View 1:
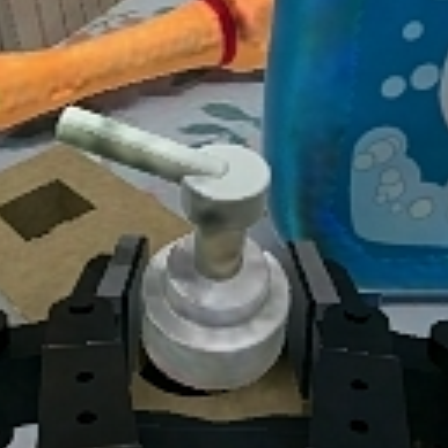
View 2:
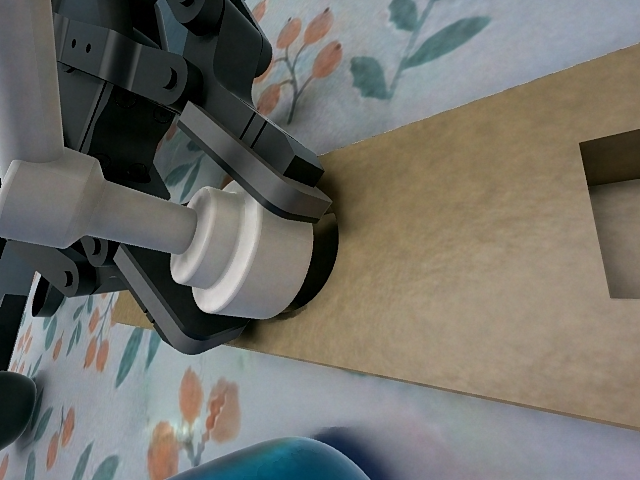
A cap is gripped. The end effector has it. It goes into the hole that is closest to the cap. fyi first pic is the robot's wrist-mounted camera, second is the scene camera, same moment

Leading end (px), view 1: (212, 326)
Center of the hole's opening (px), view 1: (199, 335)
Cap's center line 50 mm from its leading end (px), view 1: (225, 180)
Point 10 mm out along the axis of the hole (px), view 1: (197, 307)
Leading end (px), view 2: (273, 255)
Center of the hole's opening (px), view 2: (286, 248)
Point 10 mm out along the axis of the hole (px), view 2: (261, 239)
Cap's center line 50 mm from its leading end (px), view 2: (38, 192)
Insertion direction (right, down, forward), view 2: [0.59, 0.27, 0.76]
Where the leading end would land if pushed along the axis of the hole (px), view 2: (280, 257)
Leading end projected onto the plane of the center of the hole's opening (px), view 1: (212, 334)
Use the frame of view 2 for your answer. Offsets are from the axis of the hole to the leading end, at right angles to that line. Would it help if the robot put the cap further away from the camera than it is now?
No
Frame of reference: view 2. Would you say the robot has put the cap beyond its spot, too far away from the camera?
Yes
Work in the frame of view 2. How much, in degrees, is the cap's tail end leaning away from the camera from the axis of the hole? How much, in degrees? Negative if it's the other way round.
9
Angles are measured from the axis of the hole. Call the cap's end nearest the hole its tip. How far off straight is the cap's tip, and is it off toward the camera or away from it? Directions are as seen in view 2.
9°, toward the camera
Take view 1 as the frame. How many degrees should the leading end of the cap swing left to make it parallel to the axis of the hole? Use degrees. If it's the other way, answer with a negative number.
-5
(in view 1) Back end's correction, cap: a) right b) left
b
